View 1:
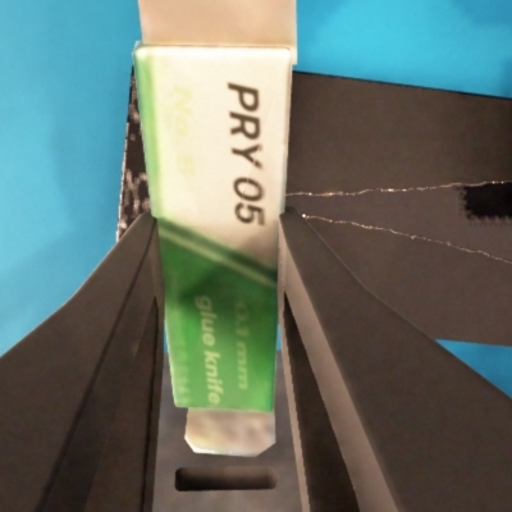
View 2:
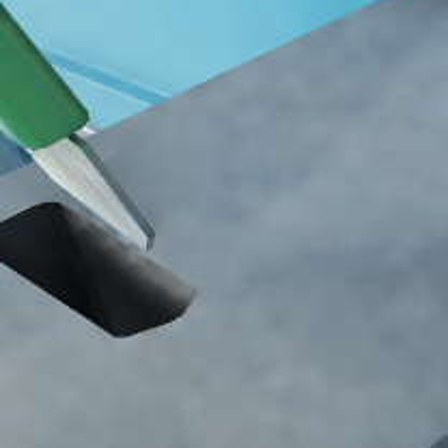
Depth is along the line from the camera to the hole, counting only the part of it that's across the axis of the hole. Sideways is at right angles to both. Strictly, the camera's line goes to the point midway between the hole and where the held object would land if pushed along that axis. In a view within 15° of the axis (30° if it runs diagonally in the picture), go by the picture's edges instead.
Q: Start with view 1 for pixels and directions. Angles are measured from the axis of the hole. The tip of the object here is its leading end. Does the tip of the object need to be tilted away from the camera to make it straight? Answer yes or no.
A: no

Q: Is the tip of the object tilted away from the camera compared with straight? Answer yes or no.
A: yes

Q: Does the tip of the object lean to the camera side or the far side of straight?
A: It leans to the far side, by 9°.

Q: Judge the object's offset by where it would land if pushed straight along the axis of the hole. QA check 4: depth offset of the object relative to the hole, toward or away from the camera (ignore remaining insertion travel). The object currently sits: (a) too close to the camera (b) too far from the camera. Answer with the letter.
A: b

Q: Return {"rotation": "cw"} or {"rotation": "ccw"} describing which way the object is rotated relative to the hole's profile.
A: {"rotation": "cw"}

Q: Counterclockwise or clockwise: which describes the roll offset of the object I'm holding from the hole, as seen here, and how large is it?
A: Clockwise, 3°.

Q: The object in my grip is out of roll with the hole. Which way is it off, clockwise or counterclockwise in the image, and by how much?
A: Clockwise, by 3°.
